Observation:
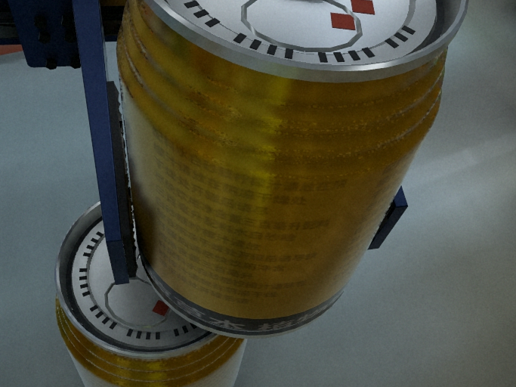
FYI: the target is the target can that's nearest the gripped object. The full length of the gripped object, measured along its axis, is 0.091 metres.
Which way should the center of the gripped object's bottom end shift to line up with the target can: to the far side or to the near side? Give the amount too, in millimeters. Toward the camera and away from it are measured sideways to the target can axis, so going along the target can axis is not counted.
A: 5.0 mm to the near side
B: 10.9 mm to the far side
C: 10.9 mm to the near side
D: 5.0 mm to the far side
A
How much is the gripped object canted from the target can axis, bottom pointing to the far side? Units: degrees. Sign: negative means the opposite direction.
-1.9
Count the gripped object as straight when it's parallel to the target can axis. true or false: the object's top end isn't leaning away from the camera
false
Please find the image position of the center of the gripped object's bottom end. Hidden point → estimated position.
(249,237)
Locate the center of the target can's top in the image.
(157,261)
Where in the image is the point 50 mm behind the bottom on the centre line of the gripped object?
(271,120)
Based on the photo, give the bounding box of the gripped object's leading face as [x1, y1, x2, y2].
[138, 154, 354, 338]
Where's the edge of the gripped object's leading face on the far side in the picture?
(250,155)
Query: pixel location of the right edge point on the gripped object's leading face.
(354,243)
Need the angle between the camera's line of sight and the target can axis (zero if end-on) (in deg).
28.2°
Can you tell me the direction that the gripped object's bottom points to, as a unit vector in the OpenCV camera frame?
[-0.16, 0.57, 0.81]
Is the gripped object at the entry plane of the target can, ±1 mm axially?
No
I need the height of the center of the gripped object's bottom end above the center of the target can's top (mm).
9.8 mm
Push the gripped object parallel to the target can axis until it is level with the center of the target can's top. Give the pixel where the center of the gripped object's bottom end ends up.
(246,252)
